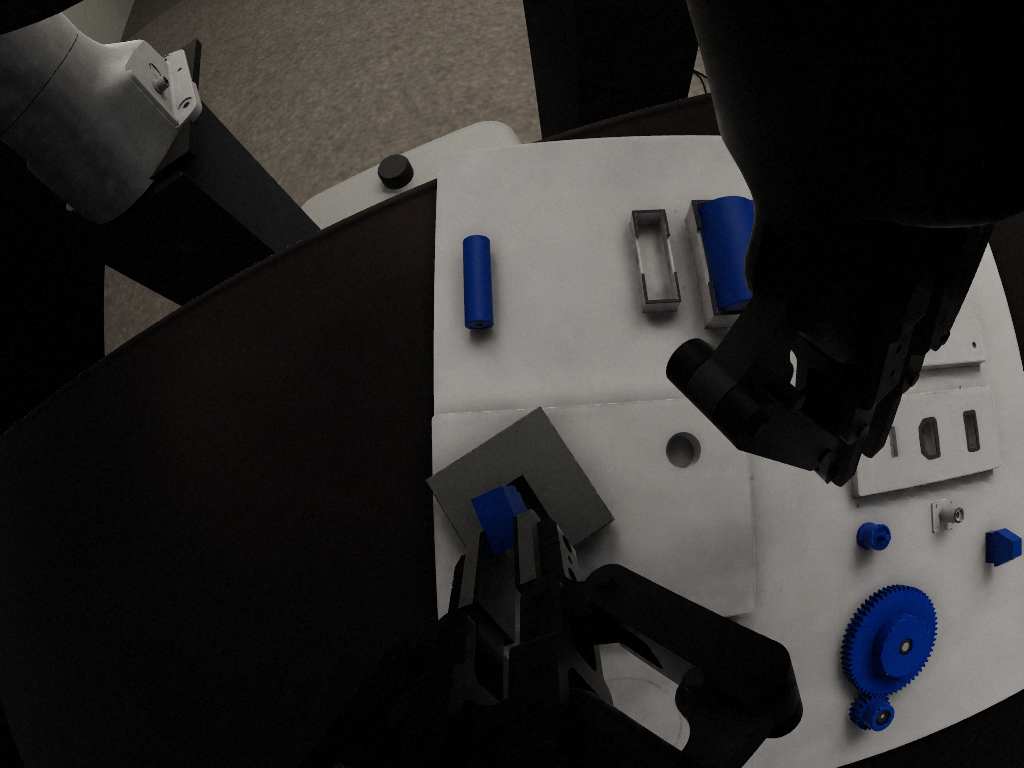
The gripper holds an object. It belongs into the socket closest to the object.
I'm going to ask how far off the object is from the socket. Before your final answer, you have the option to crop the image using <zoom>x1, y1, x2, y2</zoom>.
<zoom>460, 450, 610, 600</zoom>
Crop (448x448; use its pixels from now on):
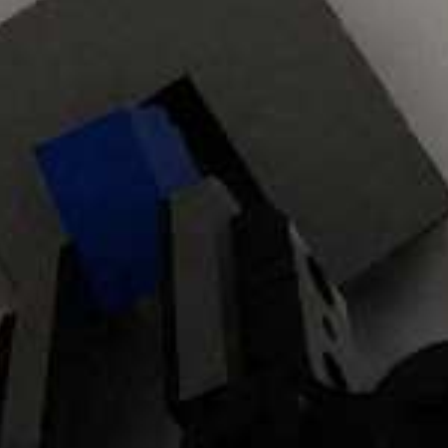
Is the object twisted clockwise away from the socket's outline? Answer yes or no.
Yes
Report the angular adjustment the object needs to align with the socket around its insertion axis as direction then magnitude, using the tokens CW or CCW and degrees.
CCW 9
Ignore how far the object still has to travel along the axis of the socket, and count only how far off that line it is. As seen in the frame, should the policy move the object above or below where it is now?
Above
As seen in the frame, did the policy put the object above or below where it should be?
Below
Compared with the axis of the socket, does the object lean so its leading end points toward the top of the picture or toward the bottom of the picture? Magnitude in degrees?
up, 1 deg
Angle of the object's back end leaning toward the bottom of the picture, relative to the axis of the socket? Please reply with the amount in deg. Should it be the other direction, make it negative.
1
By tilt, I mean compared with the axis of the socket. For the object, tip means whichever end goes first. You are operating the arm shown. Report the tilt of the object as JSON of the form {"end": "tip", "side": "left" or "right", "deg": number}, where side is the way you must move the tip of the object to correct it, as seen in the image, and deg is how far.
{"end": "tip", "side": "left", "deg": 9}
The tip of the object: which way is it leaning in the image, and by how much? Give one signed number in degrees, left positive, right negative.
-9°
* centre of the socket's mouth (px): [184, 181]
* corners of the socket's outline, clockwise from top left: [86, 137], [186, 73], [284, 225], [182, 289]
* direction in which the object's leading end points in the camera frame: [0.29, 0.19, 0.94]
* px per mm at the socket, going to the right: 7.1
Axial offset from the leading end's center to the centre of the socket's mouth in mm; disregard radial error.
Hard to tell from nearly end-on: about 8 to 31 mm. A look from the side would settle it.
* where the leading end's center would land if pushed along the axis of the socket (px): [186, 192]
